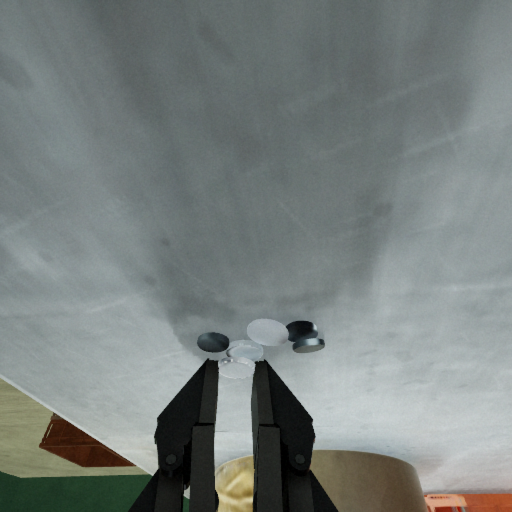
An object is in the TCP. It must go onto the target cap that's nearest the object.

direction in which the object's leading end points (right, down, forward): [0.03, -0.71, 0.70]
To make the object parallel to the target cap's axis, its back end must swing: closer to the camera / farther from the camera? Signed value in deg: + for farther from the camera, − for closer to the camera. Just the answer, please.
0
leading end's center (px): (236, 365)
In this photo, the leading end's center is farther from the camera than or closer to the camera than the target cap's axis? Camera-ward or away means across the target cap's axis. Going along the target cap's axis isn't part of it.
farther
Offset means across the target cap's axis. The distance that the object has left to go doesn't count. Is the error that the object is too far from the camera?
Yes
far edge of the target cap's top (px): (243, 363)
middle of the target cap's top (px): (244, 354)
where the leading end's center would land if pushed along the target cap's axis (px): (237, 355)
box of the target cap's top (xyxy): [225, 344, 263, 363]
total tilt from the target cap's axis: 1°
